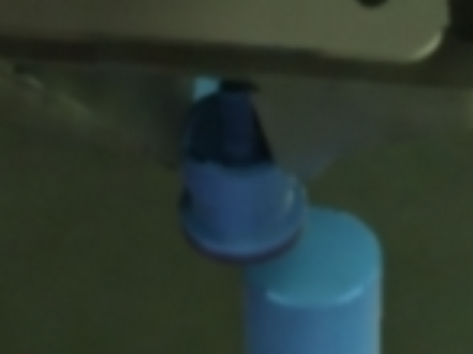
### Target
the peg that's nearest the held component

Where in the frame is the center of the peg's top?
[311, 253]
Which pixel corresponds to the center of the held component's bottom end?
[243, 219]
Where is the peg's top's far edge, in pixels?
[309, 203]
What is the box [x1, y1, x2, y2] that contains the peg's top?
[241, 204, 381, 304]
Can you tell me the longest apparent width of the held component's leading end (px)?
127 px
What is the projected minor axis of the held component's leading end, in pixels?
97 px
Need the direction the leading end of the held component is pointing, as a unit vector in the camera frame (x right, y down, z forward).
[-0.03, 0.63, 0.78]
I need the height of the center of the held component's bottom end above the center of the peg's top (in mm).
4.7 mm
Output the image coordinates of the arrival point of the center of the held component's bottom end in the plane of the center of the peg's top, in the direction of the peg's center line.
[244, 248]
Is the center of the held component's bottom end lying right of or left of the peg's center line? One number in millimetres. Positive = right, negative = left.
-7.6
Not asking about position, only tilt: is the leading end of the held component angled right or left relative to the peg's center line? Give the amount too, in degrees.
right, 1°
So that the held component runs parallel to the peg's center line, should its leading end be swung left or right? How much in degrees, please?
left, 1°
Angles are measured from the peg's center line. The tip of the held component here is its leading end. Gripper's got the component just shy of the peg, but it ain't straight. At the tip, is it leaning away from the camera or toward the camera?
Away
